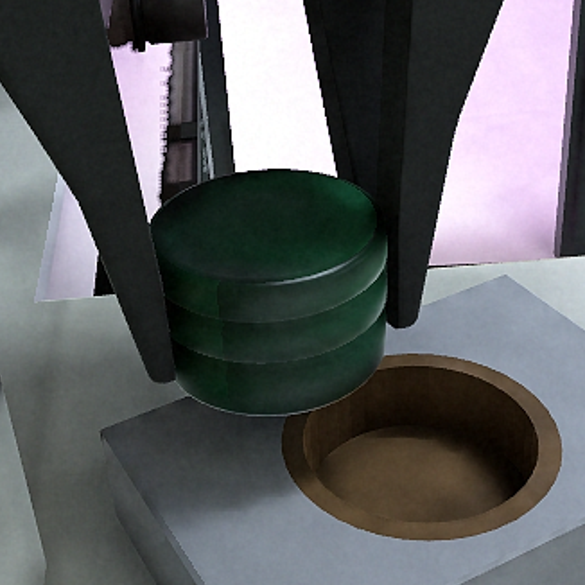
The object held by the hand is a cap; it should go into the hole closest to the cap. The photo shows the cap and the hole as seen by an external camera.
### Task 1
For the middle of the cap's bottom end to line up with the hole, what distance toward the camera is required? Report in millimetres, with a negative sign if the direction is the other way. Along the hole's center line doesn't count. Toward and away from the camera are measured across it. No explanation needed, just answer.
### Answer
6
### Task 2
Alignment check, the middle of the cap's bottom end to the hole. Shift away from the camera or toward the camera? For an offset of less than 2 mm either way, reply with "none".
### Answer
Toward
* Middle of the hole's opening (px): (418, 437)
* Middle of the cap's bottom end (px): (273, 345)
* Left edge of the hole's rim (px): (302, 439)
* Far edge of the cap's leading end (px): (276, 284)
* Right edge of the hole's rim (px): (537, 435)
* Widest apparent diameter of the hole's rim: 236 px
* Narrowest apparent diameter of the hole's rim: 156 px
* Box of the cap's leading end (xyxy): [163, 284, 386, 418]
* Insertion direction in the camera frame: [0.09, 0.85, 0.52]
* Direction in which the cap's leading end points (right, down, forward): [0.09, 0.85, 0.52]
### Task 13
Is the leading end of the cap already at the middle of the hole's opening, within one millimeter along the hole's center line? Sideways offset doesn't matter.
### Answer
No
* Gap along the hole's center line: 14 mm
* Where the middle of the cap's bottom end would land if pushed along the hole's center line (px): (279, 417)
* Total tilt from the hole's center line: 1 deg
